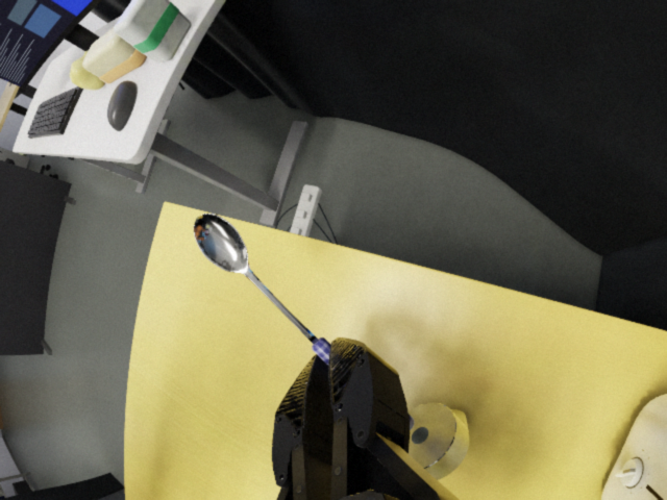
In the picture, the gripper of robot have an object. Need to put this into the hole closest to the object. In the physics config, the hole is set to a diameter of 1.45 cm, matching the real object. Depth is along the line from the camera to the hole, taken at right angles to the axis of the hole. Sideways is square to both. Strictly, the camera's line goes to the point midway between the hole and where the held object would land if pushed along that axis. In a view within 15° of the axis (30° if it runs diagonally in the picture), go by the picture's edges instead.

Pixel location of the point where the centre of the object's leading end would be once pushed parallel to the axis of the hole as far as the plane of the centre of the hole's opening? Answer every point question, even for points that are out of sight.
(415,431)
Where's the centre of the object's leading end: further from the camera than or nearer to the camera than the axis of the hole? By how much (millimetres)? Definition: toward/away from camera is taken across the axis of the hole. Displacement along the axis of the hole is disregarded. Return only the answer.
6 mm further
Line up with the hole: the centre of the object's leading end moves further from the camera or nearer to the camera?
nearer
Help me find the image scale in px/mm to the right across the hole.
1.4
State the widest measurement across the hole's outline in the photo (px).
20
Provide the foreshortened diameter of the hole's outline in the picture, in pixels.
14
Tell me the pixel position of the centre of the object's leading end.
(410,427)
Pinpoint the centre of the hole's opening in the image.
(419,435)
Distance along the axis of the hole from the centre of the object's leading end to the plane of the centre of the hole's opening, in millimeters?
8 mm
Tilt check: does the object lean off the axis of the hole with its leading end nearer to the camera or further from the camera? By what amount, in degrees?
9.2° nearer
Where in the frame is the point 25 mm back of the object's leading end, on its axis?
(389,409)
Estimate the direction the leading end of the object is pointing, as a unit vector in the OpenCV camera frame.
[0.68, 0.73, 0.09]
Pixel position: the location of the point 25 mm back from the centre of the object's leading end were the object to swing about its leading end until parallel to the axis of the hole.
(391,411)
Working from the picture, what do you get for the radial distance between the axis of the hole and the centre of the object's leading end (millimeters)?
6
